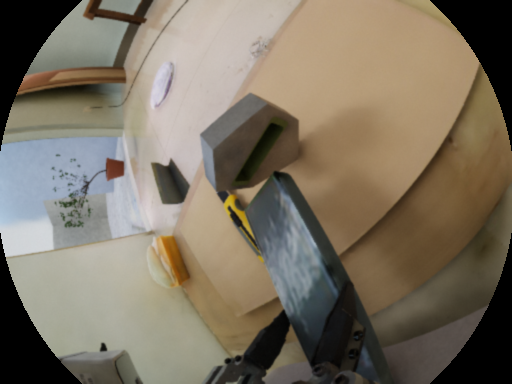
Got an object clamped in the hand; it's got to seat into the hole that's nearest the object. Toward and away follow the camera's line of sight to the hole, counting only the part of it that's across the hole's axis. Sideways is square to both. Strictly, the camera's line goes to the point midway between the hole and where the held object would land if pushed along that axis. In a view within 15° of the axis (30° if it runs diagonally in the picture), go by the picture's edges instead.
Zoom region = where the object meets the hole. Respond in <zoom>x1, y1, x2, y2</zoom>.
<zoom>130, 60, 440, 370</zoom>
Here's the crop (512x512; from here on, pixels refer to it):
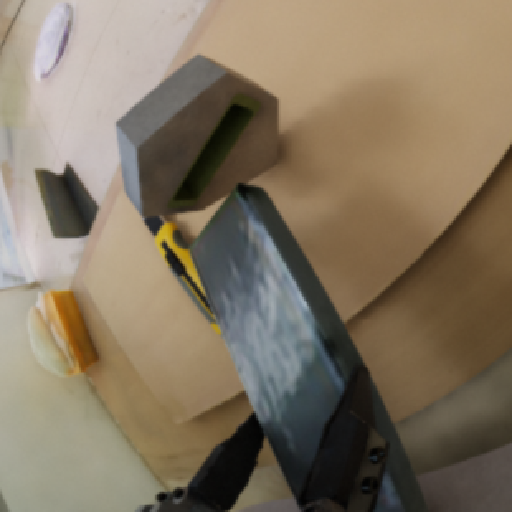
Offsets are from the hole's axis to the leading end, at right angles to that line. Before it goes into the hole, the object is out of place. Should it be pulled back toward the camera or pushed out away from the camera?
Pulled back
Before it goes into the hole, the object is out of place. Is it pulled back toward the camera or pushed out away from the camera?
Pushed out
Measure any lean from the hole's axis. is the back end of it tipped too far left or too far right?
left
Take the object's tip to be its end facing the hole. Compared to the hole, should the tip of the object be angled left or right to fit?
Left.
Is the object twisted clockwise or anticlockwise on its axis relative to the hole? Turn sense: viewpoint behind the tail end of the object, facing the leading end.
anticlockwise
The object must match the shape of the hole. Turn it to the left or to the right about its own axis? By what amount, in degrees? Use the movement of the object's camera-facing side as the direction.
4.7° right
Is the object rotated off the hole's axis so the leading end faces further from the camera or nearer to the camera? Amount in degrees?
11.7° further
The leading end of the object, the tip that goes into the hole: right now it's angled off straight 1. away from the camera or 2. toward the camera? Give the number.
1
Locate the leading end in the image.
(221, 218)
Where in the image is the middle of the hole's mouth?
(212, 156)
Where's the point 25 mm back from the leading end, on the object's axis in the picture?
(239, 254)
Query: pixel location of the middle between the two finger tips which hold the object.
(310, 386)
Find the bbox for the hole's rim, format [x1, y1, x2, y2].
[171, 102, 255, 201]
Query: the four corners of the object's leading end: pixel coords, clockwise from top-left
(237, 180), (260, 185), (209, 247), (187, 247)
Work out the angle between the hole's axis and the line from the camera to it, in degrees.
58.5
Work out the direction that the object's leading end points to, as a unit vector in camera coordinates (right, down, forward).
[-0.35, -0.76, 0.54]
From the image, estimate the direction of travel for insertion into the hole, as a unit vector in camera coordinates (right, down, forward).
[-0.60, -0.70, 0.40]
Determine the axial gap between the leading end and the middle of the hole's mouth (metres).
0.016
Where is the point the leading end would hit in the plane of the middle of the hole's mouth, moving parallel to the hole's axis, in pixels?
(204, 198)
